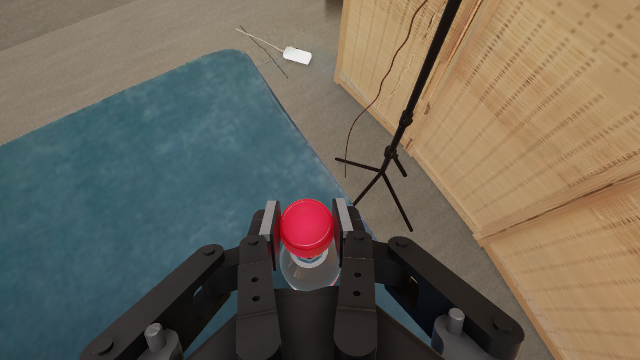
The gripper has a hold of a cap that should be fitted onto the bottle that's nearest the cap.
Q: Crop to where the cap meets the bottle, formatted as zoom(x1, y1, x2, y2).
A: zoom(260, 200, 360, 300)
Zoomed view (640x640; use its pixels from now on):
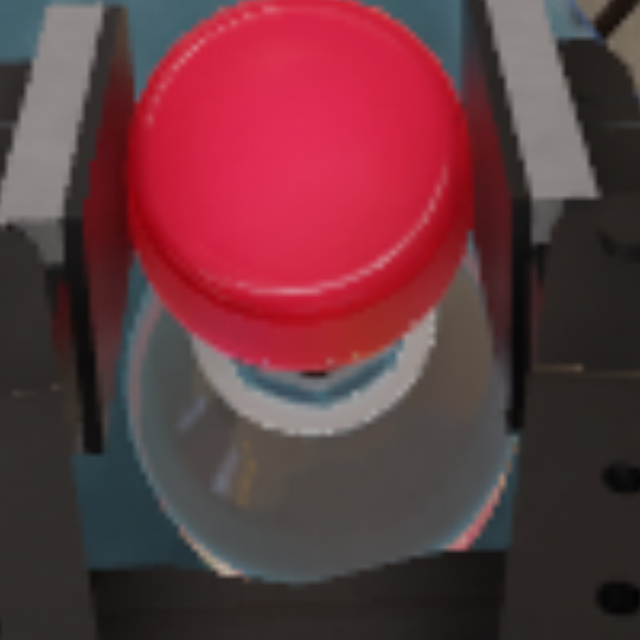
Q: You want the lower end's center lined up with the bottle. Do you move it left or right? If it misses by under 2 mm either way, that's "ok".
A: ok
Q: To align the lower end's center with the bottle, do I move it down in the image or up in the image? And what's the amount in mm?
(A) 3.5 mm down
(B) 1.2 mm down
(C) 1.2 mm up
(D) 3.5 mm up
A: D
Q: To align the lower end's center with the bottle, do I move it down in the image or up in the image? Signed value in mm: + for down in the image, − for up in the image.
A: -3.5
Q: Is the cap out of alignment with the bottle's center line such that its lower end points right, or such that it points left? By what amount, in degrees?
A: Left, 1.0°
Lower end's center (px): (302, 199)
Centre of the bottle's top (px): (308, 279)
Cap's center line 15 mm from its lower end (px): (298, 153)
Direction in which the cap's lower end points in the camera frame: [-0.02, 0.42, 0.91]
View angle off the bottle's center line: 11.7°
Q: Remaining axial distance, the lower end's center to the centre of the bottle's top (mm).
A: Unclear from nearly end-on: roughly 40 to 64 mm. A side view would help.
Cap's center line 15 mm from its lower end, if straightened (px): (295, 158)
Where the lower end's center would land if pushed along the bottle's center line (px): (319, 309)
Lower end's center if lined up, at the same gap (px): (288, 162)
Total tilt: 1.8°
